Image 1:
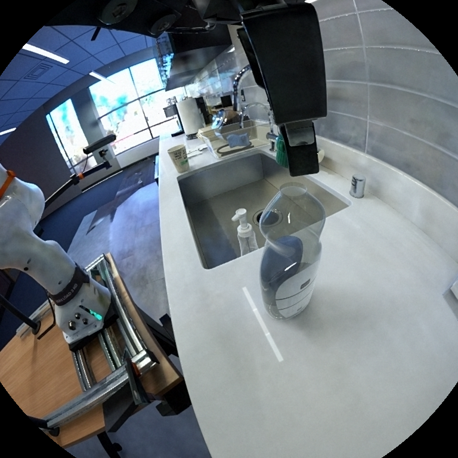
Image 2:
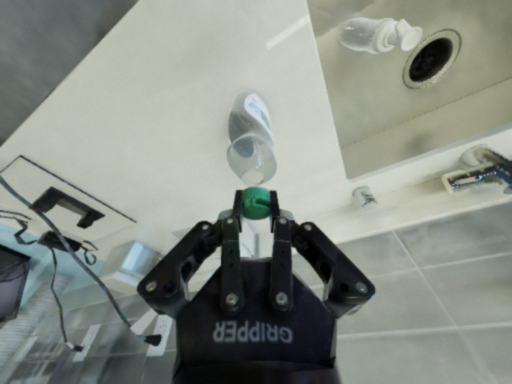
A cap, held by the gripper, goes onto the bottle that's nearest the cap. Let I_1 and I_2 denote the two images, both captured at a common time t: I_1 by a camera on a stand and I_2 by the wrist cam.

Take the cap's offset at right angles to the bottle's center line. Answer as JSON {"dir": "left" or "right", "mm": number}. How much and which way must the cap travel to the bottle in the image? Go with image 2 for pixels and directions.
{"dir": "left", "mm": 3.2}
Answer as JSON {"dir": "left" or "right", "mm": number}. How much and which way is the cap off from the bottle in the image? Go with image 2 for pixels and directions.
{"dir": "right", "mm": 3.2}
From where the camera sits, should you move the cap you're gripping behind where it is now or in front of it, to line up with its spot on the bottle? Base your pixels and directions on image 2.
In front
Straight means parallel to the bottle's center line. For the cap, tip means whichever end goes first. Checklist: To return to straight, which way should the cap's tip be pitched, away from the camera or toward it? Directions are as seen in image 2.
The tip should be pitched 11° away from the camera.
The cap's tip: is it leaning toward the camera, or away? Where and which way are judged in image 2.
toward
